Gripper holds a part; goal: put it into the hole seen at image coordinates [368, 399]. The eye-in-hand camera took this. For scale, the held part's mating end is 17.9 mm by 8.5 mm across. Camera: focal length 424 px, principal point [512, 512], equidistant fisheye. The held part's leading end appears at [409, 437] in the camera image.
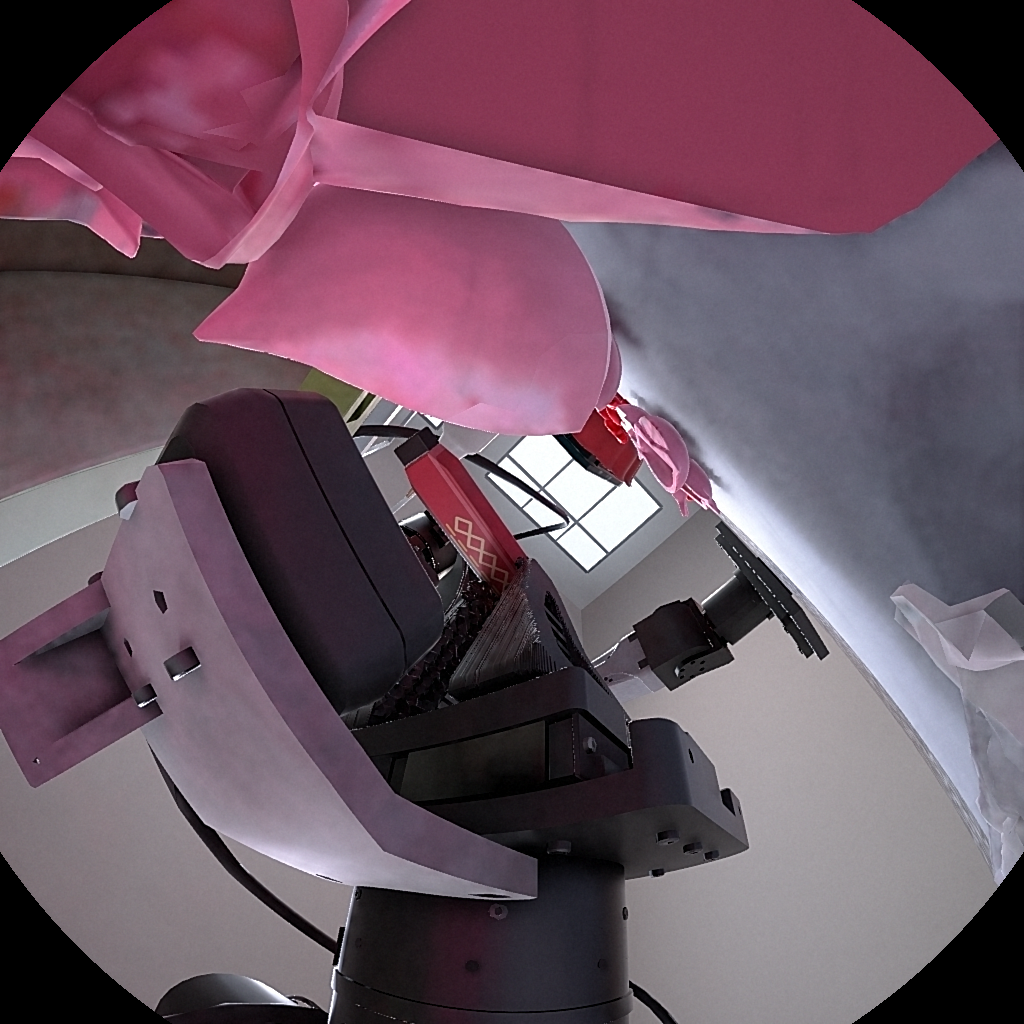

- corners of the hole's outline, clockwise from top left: [381, 376], [392, 375], [358, 419], [344, 424]
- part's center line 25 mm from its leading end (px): [453, 498]
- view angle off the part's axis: 89.5°

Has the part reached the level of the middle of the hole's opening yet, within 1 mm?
no
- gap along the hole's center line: 16.0 mm
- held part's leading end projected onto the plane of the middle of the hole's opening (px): [375, 405]

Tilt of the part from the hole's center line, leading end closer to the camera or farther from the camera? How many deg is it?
6.8° closer

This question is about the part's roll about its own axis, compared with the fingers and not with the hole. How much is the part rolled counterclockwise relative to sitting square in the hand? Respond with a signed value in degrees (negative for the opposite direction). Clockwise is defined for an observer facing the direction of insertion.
15.0

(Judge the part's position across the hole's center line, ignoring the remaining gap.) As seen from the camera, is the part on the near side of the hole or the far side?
far

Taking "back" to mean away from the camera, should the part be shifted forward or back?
forward

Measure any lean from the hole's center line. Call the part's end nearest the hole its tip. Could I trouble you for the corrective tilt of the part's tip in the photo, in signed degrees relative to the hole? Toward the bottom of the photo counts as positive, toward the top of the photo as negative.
+11.7°

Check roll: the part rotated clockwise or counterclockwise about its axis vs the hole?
counterclockwise
